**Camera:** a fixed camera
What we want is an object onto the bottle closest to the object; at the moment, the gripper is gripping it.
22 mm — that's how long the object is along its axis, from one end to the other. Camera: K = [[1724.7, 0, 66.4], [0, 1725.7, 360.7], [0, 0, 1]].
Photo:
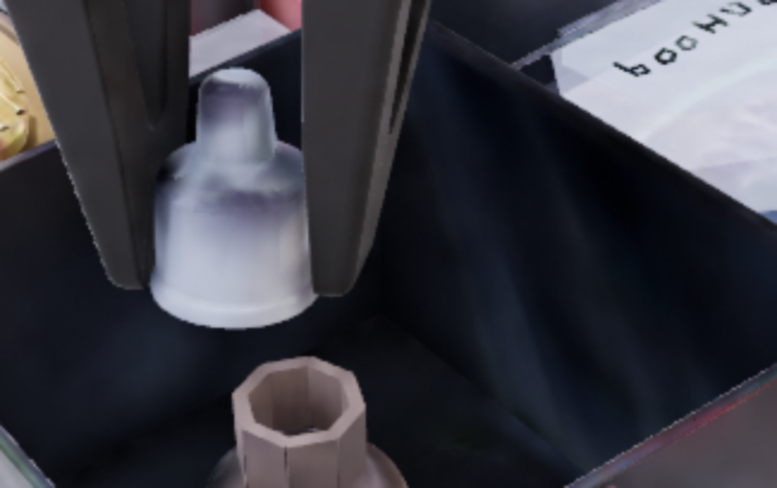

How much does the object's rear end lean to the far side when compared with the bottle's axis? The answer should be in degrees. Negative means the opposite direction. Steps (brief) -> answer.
If it were straight, the object would be seen about 50° from end-on
It's seen about 62° from end-on
Its rear end leans 62 - 50 = 12° to the far side, so its leading end points to the near side
So: 12
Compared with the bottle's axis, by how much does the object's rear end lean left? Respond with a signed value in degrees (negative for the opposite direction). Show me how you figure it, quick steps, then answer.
Leading end at (234, 287)
20 mm back along its center line: (233, 96)
If it were straight, that would be at (220, 118)
The difference has a component of 14.4 px right
At about 10.98 px/mm, that's 14.4 / 10.98 = 1.3 mm
Its rear end leans asin(1.3 / 20) = 4° that way, so its leading end points left
So: -4
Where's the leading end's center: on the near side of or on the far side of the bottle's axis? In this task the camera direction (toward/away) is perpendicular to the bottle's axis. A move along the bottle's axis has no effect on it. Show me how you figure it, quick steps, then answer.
Leading end at (234, 287), bottle at (298, 400)
Gap along the axis ≈ 6.4 mm
Pushed straight on, it lands at (238, 336)
Its miss has a component of 68.0 px to the far side
Scale that way ≈ 6.85 px/mm
Offset = 68.0 / 6.85 = 9.9 mm
So: Far side
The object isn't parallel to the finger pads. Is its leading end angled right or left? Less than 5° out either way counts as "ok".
ok
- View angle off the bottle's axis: 46°
